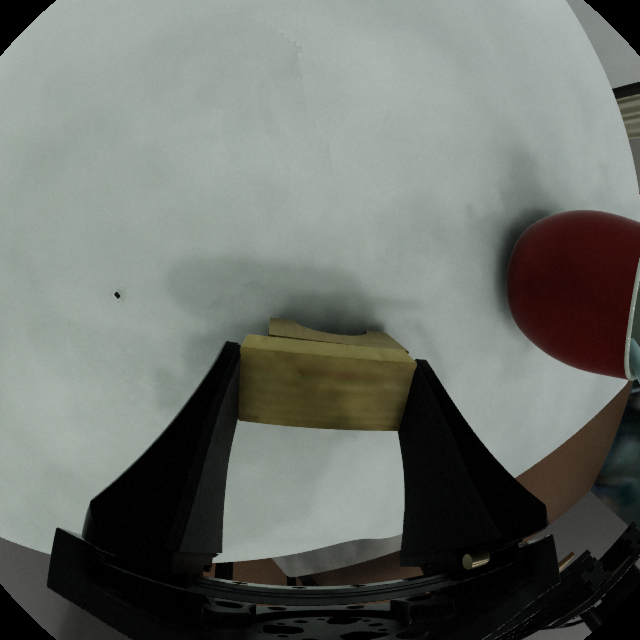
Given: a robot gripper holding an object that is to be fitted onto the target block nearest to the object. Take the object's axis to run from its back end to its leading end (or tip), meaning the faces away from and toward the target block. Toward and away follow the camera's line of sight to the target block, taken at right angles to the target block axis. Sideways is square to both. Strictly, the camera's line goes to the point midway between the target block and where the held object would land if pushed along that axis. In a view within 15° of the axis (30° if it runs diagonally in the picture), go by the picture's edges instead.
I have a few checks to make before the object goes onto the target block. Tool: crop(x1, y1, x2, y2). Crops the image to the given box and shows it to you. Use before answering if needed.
crop(140, 280, 430, 570)
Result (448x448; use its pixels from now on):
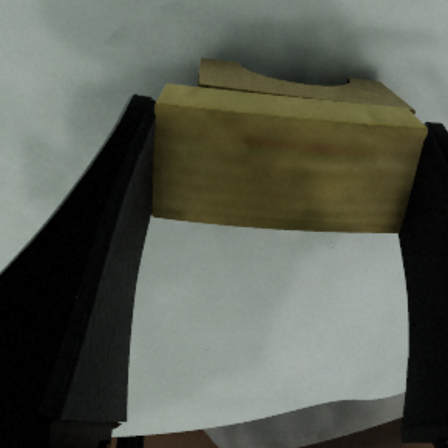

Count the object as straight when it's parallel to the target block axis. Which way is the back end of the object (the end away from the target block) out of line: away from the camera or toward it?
Toward it

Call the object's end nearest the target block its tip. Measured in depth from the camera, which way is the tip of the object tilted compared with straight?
Away from the camera

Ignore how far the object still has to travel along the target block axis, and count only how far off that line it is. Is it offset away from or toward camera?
Toward

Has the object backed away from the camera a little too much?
No

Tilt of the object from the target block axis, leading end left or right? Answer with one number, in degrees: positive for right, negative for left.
+3

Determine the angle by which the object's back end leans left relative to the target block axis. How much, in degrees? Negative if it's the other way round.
+3

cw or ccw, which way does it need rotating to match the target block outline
cw

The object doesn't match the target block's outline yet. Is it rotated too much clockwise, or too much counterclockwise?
It's rotated too much counterclockwise.
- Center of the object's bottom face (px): (283, 150)
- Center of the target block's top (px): (303, 149)
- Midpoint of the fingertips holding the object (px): (288, 135)
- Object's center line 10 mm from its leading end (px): (287, 168)
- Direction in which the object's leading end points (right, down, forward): [-0.08, -0.24, 0.97]
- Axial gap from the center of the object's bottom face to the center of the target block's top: 5 mm
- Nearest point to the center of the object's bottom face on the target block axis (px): (308, 158)
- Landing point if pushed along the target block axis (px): (280, 141)
